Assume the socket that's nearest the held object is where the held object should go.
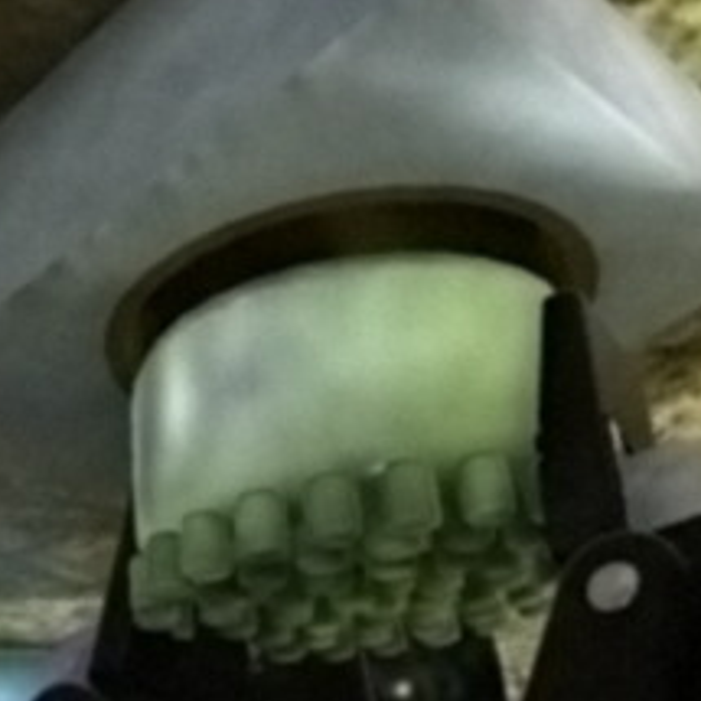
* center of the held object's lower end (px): x=359, y=364
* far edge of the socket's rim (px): x=375, y=429
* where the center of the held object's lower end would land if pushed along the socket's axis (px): x=355, y=349
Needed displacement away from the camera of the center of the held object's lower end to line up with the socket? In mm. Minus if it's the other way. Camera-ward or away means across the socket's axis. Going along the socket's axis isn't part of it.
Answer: -2.5
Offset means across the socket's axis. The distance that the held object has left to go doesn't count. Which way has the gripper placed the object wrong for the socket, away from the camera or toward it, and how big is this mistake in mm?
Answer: Away from the camera, 2.5 mm.
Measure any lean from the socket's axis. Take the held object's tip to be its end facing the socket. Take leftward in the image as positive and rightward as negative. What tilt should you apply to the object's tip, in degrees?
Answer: 2°
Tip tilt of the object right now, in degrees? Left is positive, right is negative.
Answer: -2°
